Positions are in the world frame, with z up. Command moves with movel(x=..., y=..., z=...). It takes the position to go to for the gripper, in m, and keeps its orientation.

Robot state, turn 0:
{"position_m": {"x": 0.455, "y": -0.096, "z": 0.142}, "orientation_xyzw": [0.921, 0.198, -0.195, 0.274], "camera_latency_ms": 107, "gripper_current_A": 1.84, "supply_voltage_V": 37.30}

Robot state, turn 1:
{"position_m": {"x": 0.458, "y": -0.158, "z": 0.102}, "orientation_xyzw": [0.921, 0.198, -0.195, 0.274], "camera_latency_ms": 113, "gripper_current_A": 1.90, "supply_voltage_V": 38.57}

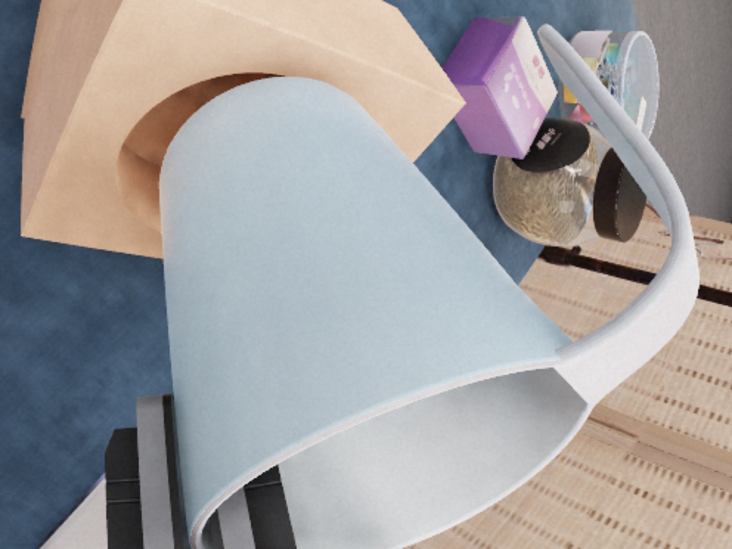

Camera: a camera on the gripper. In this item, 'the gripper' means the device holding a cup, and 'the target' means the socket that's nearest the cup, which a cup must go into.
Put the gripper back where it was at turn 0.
movel(x=0.455, y=-0.096, z=0.142)
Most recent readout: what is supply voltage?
38.57 V
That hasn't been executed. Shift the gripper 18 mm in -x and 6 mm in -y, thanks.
movel(x=0.440, y=-0.164, z=0.102)
